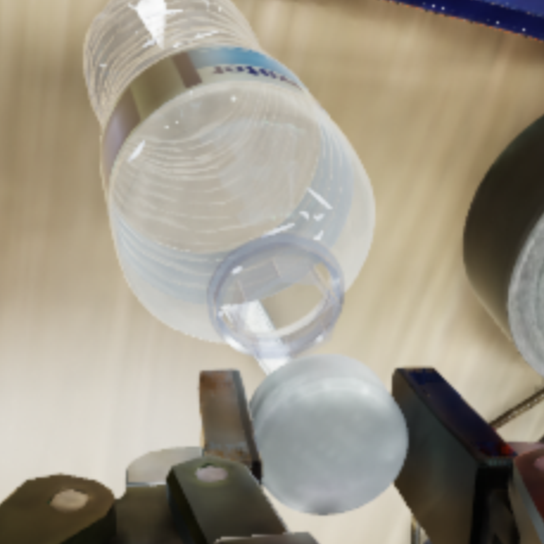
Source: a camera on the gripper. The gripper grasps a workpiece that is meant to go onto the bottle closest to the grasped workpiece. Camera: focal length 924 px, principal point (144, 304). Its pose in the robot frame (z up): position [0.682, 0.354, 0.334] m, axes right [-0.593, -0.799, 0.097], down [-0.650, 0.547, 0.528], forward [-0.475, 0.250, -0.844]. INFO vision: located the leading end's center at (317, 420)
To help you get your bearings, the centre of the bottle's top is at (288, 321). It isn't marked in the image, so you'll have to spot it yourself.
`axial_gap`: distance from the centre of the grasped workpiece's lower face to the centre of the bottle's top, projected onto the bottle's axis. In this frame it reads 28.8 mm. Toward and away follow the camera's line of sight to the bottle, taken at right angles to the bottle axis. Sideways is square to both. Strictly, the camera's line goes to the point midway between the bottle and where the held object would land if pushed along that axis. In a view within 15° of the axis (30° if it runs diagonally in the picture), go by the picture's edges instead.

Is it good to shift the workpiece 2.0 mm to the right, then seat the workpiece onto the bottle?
Not yet. Swing the workpiece's back end 9 degrees further from the camera, pivoting on its leading end. Then make that move, and slide it straight on.

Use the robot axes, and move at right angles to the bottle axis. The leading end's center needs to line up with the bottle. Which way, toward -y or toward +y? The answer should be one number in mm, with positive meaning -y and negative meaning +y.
2.3

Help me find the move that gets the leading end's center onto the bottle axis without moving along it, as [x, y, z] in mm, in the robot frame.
[1.2, -2.3, 0.0]

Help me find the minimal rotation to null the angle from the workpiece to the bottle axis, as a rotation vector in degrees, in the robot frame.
[-2, -9, 0]

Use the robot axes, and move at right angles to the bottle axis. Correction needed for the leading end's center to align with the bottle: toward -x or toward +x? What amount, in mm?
+x, 1.2 mm

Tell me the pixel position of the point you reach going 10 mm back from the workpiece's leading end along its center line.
(329, 451)

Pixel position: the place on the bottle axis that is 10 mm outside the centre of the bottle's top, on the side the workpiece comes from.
(299, 349)

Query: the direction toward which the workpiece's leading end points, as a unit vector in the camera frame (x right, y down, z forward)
[-0.03, -0.40, 0.92]

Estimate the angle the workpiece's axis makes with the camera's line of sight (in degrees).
33 degrees

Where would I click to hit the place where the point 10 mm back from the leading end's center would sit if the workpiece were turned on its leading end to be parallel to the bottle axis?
(332, 458)

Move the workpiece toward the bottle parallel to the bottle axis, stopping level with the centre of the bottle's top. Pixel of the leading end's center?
(281, 331)

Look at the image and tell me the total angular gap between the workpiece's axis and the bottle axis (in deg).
9 degrees
